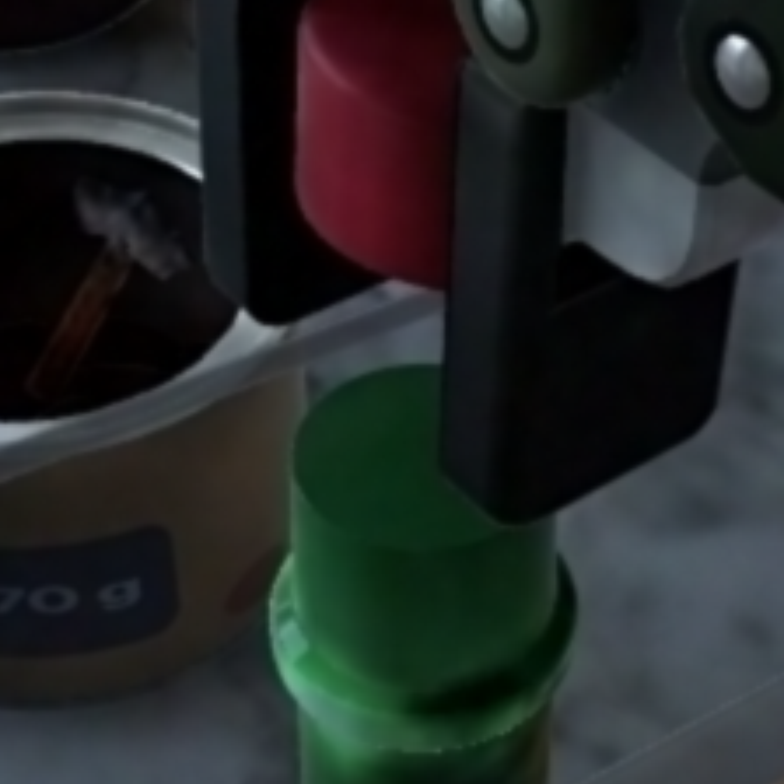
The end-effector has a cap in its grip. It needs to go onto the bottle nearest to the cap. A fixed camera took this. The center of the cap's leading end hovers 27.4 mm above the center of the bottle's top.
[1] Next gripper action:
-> Swing the cap's top 3° left and 3° toward the camera, pivoting on its bottom. Shift the cap 3.0 mm left and 0.6 mm away from the camera. Then slide it straight on.
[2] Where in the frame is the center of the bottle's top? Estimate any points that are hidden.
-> [425, 452]
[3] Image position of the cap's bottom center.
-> [468, 193]
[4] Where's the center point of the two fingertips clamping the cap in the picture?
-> [460, 356]
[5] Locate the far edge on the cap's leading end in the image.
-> [468, 99]
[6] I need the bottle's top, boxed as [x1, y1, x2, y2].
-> [288, 361, 558, 550]
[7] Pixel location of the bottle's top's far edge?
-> [427, 361]
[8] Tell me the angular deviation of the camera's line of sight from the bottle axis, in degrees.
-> 44
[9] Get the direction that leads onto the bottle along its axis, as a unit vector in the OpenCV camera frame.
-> [-0.14, 0.72, 0.68]
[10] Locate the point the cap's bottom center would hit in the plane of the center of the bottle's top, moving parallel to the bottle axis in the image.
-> [463, 457]
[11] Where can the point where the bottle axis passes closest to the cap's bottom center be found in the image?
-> [426, 186]
